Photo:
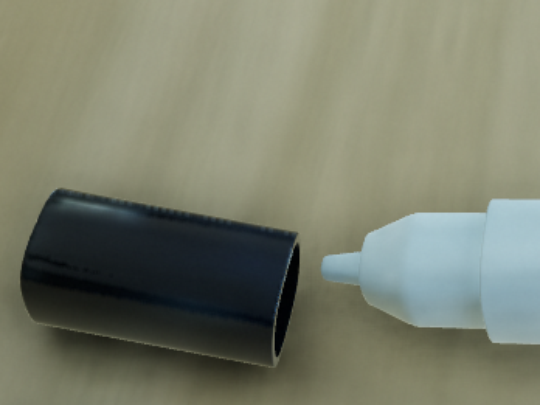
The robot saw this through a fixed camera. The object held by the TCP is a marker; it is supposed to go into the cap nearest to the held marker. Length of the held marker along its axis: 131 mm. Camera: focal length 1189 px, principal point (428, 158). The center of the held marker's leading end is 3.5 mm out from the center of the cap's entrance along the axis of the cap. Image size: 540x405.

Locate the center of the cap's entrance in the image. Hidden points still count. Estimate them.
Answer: (287, 300)
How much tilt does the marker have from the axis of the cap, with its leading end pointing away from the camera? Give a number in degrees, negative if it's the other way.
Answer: +13
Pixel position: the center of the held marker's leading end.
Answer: (321, 268)
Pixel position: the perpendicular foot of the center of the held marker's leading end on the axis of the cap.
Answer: (311, 304)
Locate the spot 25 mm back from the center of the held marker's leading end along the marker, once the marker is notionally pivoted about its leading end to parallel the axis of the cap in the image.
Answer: (491, 299)
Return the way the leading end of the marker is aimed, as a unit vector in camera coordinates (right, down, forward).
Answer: [-0.97, 0.00, 0.23]
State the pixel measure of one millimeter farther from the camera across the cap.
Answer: 0.9
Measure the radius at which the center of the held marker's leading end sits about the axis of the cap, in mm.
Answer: 6.2 mm
